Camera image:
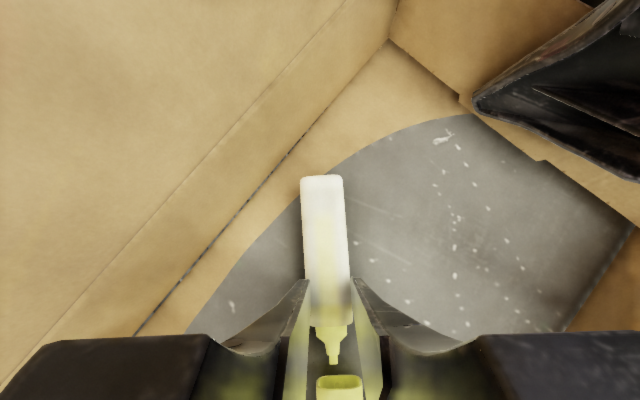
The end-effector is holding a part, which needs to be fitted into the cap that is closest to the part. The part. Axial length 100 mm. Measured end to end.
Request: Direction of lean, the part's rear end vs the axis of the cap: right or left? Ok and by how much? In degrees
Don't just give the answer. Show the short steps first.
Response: Leading end at [333, 363]
50 mm back along its center line: [327, 269]
If it were straight, that would be at [327, 267]
The difference has a component of 0.7 px left
At about 1.83 px/mm, that's 0.7 / 1.83 = 0.4 mm
Its rear end leans asin(0.4 / 50) = 0° that way
Final answer: 0°
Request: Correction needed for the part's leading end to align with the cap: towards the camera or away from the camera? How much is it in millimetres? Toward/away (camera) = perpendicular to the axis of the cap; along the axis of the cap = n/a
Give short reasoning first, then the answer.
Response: Leading end at [333, 363], cap at [338, 381]
Gap along the axis ≈ 7.9 mm
Pushed straight in, it lands at [334, 380]
Its miss has a component of 2.0 px away from the camera
Scale that way ≈ 0.93 px/mm
Offset = 2.0 / 0.93 = 2.2 mm
Final answer: 2.2 mm towards
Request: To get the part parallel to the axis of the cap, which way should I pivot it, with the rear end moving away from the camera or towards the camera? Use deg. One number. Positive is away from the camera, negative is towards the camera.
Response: +9
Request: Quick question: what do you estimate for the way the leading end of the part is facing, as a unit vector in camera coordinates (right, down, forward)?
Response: [0.07, 1.00, -0.01]
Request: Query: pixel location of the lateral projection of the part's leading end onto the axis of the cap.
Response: [337, 365]
